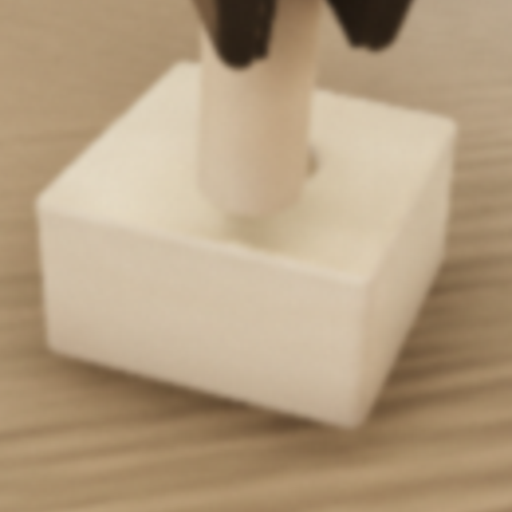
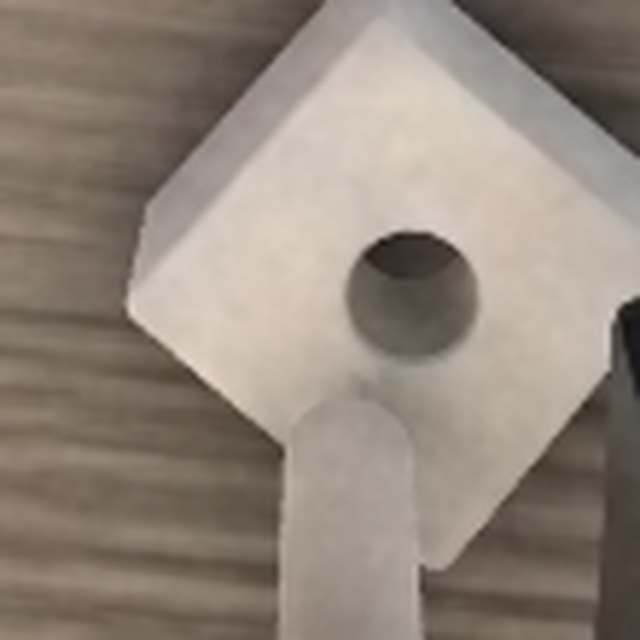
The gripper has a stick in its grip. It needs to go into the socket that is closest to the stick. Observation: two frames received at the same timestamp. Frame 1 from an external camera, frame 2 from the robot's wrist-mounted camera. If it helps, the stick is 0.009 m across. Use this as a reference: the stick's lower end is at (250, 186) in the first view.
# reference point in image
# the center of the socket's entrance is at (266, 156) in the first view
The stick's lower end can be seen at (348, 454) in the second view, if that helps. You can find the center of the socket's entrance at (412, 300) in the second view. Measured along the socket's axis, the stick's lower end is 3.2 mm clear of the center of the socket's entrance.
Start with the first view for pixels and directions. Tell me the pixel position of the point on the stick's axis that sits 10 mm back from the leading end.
(257, 85)
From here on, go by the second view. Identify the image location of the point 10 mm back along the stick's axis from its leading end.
(349, 550)
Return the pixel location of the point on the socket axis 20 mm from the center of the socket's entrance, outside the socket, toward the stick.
(418, 452)
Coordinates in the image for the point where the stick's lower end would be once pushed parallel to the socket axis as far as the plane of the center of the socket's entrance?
(348, 429)
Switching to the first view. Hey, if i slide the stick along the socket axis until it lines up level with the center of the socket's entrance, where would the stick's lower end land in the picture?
(250, 218)
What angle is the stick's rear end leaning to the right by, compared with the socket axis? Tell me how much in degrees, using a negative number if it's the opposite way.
3
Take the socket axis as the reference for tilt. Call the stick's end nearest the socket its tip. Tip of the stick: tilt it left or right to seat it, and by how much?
Right by 3°
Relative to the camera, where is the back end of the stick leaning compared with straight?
Toward the camera
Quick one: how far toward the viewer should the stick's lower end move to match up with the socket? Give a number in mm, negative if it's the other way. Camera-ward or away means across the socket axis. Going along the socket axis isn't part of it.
-10
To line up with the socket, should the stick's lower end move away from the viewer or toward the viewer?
away
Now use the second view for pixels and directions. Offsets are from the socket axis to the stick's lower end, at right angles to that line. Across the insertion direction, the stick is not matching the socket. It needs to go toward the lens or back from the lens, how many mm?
Toward the lens, 9 mm.
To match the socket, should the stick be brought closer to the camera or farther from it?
Closer
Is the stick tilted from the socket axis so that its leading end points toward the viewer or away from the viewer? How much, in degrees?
5 deg toward
